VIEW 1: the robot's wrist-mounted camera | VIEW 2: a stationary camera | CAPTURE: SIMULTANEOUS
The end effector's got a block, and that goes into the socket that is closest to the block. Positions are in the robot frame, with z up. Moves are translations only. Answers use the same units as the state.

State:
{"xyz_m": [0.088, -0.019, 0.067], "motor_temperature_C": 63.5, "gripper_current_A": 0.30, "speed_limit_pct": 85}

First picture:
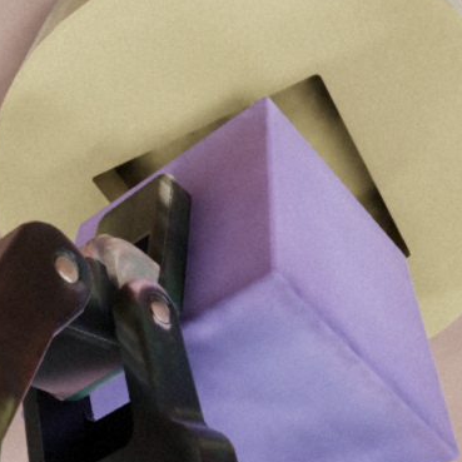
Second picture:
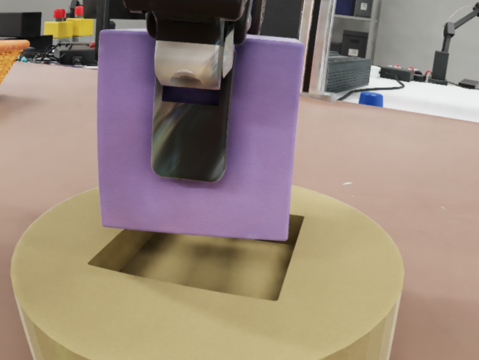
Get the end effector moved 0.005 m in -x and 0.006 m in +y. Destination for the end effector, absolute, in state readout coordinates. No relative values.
[0.083, -0.013, 0.067]
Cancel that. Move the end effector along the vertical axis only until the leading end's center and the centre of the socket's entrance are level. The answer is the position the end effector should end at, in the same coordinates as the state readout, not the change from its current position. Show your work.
Now at [0.088, -0.019, 0.067]
Move by [0.000, 0.000, -0.013]
x: 0.088 + 0.000 = 0.088
y: -0.019 + 0.000 = -0.019
z: 0.067 - 0.013 = 0.054
Answer: [0.088, -0.019, 0.054]
